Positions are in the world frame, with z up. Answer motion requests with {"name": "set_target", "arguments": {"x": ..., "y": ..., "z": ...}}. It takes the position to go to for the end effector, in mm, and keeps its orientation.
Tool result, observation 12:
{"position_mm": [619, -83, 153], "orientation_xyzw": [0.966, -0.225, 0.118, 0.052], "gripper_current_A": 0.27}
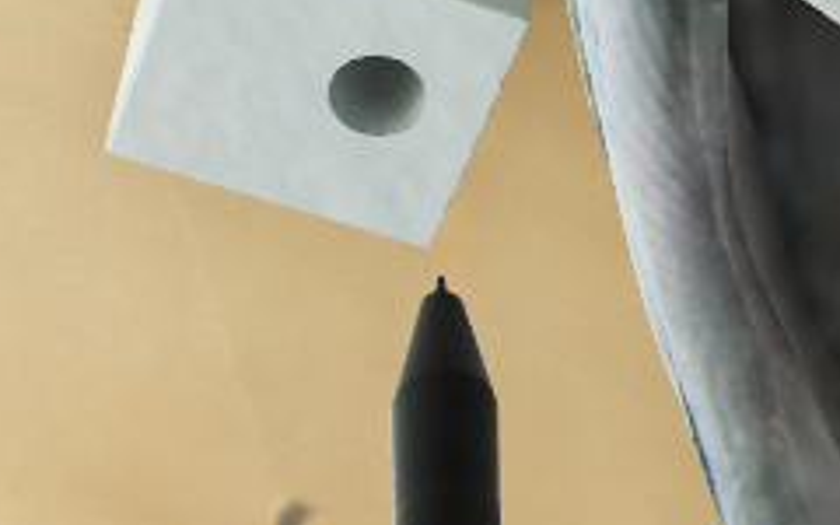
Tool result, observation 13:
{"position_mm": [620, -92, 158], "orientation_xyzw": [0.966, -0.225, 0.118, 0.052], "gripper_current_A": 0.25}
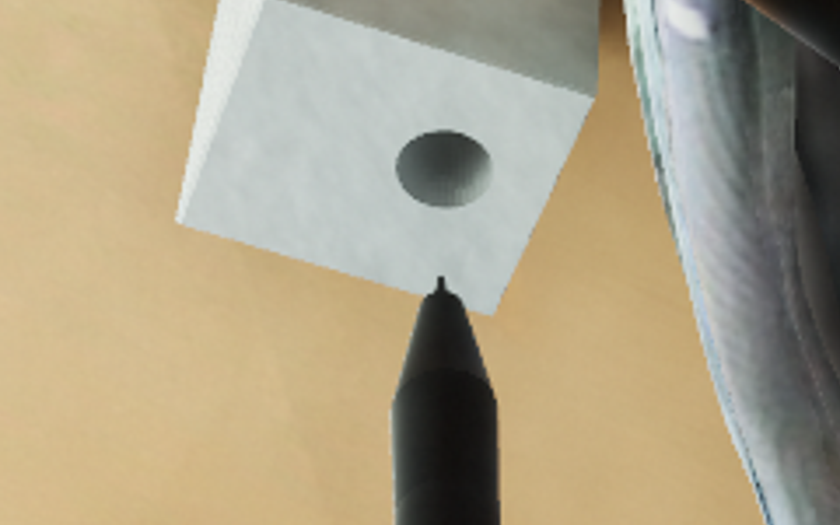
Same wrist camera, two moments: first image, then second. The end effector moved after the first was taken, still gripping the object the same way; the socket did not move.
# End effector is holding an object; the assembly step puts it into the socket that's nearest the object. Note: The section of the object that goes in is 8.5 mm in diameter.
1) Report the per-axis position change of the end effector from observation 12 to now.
[1, -9, 5]
